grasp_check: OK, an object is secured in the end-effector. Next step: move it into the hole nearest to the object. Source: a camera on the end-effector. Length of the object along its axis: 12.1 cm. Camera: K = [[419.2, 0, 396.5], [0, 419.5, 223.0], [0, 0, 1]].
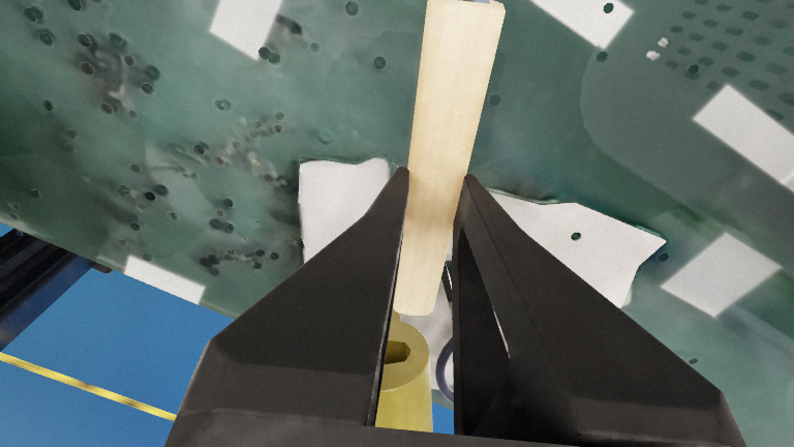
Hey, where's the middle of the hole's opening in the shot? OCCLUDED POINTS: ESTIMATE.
(384,352)
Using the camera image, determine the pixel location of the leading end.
(412,309)
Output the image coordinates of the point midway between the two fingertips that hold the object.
(432,187)
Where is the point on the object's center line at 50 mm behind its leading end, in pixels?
(430,206)
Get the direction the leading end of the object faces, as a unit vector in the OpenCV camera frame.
[-0.08, 0.72, 0.69]
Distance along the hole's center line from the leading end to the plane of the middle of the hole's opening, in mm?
24 mm
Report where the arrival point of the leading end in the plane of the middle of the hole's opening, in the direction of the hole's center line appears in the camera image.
(415,355)
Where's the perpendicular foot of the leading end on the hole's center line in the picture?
(379,307)
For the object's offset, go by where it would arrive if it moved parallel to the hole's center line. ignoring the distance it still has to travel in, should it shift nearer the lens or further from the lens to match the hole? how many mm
further from the lens, 3 mm
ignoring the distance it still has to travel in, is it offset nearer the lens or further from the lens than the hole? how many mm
nearer the lens, 3 mm
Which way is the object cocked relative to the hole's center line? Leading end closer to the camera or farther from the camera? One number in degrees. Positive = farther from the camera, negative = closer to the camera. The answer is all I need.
13
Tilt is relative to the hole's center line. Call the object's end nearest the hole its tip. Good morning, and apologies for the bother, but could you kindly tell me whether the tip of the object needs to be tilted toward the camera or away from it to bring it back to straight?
Toward
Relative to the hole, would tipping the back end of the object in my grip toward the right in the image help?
No
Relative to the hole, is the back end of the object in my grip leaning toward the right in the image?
Yes
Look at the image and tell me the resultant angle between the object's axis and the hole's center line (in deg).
15 degrees
